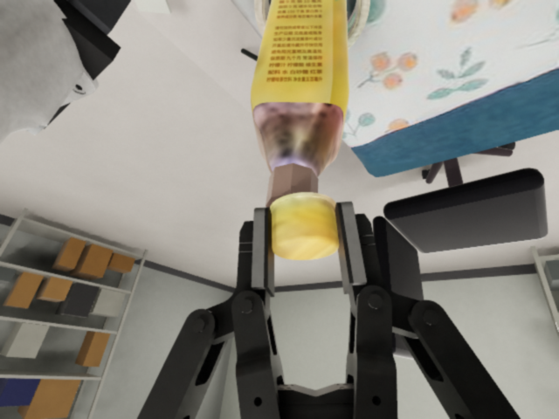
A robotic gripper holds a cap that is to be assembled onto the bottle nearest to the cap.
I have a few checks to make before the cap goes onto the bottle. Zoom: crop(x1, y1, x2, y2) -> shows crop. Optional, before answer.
crop(230, 150, 360, 280)
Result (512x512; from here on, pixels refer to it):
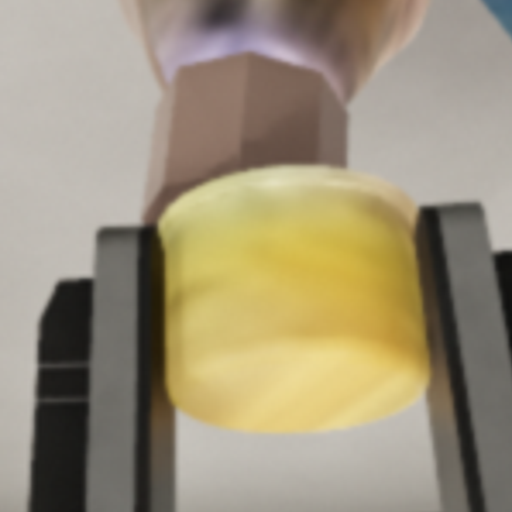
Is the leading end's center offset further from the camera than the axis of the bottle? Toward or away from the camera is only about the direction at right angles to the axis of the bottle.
No
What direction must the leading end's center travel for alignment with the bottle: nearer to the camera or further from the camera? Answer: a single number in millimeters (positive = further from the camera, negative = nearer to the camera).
7
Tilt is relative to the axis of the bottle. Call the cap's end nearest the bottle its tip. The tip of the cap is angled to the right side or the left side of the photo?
It is angled to the left side.
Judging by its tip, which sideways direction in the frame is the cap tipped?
Left
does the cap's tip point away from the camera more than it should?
no
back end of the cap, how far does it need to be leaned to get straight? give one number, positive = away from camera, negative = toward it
-2°
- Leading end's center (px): (287,229)
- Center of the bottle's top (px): (240,225)
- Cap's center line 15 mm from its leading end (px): (295,341)
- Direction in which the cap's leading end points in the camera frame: [-0.03, -0.89, 0.45]
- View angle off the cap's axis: 64°
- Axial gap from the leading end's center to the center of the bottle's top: 4 mm
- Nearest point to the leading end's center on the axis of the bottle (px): (238,249)
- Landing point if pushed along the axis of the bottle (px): (288,204)
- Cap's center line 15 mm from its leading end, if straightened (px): (279,339)
